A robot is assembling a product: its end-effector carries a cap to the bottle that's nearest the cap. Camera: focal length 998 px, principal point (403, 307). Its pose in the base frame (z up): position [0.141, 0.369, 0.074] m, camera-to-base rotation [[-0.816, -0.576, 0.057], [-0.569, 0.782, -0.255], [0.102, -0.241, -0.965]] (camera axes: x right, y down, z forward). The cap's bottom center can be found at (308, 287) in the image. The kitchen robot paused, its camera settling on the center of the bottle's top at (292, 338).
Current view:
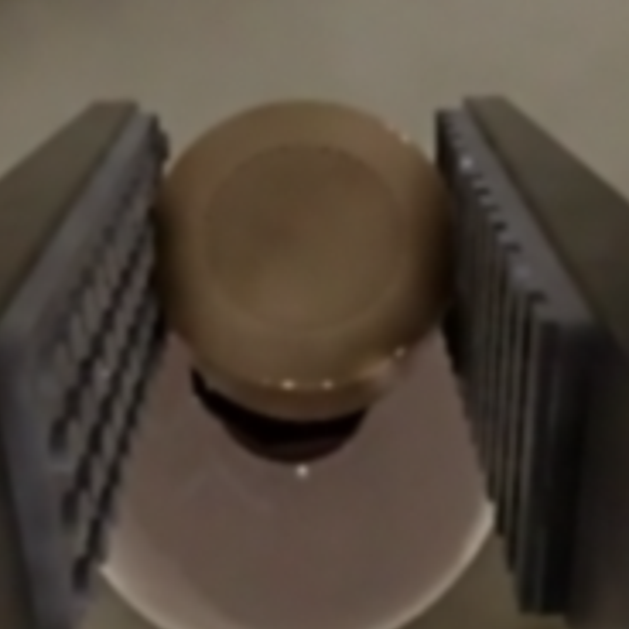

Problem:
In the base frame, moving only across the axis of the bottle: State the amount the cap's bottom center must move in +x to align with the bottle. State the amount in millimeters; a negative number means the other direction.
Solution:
-1.6
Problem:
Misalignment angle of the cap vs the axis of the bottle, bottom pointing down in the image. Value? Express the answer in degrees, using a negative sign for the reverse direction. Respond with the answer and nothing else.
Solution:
4
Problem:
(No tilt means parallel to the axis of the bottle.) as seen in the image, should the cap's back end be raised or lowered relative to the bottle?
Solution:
it should be lowered.
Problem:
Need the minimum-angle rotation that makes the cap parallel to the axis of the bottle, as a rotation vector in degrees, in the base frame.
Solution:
[-2, -4, 0]
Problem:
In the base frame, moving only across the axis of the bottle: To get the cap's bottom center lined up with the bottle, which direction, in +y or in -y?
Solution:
+y
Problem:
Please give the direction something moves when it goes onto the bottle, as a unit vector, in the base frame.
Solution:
[0.00, 0.00, -1.00]
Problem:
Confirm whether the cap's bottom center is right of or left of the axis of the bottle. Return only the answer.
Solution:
right
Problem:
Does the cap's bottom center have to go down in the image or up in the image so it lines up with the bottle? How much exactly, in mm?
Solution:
down, 4.9 mm
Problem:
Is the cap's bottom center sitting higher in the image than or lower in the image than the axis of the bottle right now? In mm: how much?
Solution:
higher, 4.9 mm
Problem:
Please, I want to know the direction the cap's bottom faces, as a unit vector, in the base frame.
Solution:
[-0.07, 0.04, -1.00]
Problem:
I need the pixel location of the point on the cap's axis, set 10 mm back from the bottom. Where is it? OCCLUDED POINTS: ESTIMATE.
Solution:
(305, 253)
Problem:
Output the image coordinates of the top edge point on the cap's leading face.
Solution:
(311, 162)
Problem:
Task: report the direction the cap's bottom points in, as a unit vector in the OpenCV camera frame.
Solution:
[-0.07, 0.31, 0.95]
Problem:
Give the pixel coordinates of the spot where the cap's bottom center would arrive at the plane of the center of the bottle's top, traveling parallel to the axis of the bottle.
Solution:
(307, 295)
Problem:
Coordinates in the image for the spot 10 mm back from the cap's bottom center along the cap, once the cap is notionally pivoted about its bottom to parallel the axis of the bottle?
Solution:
(309, 260)
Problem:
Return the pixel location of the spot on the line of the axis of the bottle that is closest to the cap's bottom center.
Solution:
(292, 332)
